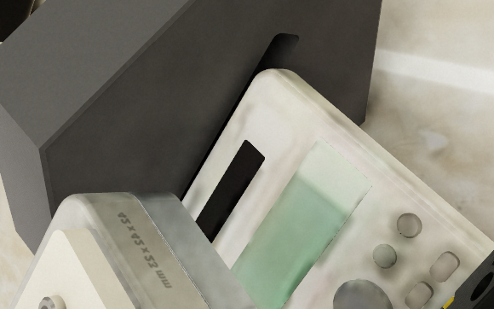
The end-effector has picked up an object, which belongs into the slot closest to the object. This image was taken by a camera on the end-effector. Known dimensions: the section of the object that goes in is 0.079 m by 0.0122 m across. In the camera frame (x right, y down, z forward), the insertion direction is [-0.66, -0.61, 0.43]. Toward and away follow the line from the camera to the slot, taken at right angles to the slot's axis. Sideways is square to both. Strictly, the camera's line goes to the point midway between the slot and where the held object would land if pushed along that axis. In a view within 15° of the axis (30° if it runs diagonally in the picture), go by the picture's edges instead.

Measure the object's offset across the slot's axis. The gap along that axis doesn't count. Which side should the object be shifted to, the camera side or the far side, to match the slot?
The far side, 3 mm.
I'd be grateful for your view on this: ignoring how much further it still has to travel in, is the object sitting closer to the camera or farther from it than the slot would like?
closer
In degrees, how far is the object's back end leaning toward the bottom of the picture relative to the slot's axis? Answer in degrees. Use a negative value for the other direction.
1
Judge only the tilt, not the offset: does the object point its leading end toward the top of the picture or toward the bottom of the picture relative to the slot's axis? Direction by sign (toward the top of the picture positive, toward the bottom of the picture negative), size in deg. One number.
1
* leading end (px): x=217, y=152
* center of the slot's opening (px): x=230, y=133
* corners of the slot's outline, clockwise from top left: x=276, y=32, x=301, y=35, x=193, y=216, x=165, y=223
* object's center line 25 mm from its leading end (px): x=264, y=200
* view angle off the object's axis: 64°
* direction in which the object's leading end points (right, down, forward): [-0.65, -0.63, 0.43]
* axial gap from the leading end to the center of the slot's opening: 3 mm
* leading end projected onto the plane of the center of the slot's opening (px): x=211, y=147
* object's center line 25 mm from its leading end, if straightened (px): x=265, y=200
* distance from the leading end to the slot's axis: 9 mm
